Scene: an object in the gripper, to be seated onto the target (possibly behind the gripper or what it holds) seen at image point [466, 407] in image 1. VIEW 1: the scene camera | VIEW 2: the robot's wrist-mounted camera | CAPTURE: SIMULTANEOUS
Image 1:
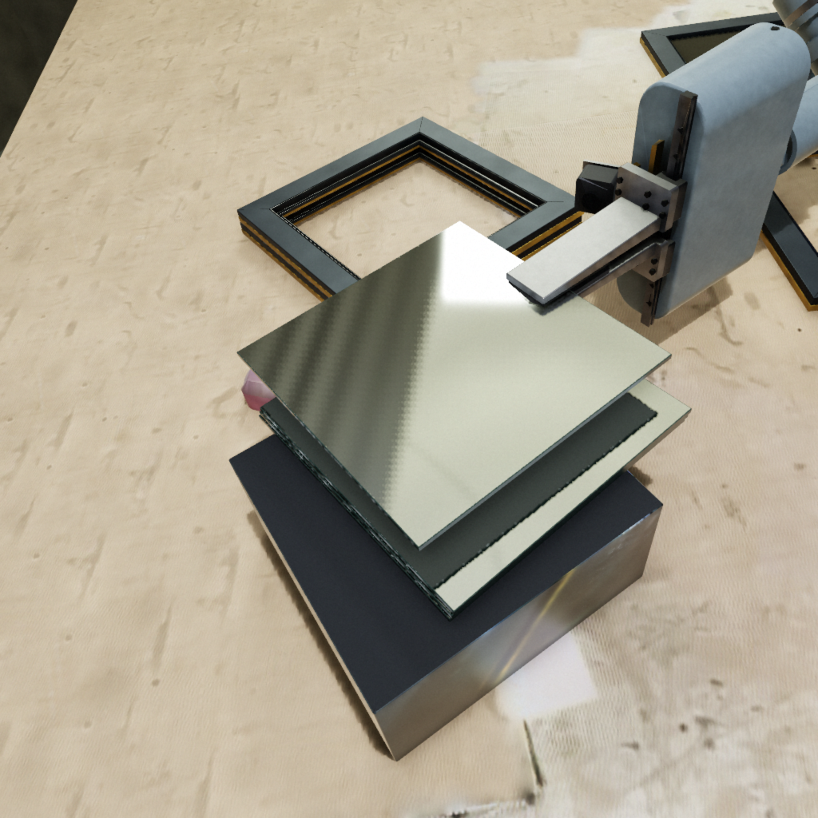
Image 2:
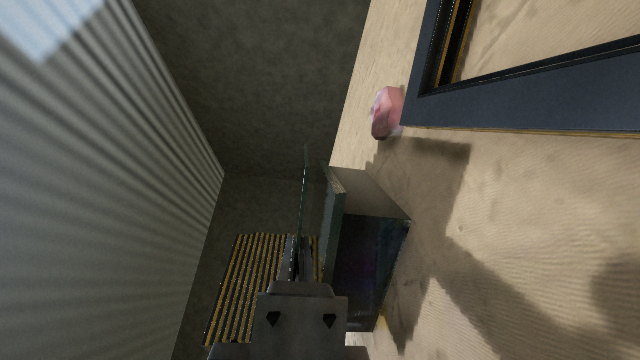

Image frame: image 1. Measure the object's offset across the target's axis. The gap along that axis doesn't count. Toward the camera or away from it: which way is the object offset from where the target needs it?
Away
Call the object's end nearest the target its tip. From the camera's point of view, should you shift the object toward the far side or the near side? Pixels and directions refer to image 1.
The near side
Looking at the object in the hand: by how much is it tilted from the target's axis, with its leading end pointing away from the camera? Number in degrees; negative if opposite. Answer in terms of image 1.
0
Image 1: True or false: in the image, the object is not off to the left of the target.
False
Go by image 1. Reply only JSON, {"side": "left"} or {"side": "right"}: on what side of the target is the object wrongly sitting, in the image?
{"side": "left"}
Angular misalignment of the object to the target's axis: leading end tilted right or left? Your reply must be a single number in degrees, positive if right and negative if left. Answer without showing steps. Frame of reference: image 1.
0
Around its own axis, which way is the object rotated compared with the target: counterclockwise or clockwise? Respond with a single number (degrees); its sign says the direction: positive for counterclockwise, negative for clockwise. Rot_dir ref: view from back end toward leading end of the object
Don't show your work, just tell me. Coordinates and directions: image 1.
-1
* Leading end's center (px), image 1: (443, 356)
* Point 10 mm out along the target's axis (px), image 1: (465, 395)
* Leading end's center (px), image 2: (299, 221)
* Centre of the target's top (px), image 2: (314, 237)
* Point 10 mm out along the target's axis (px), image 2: (306, 236)
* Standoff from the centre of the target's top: 20.5 mm
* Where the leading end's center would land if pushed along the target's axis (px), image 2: (317, 222)
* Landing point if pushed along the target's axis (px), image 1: (446, 383)
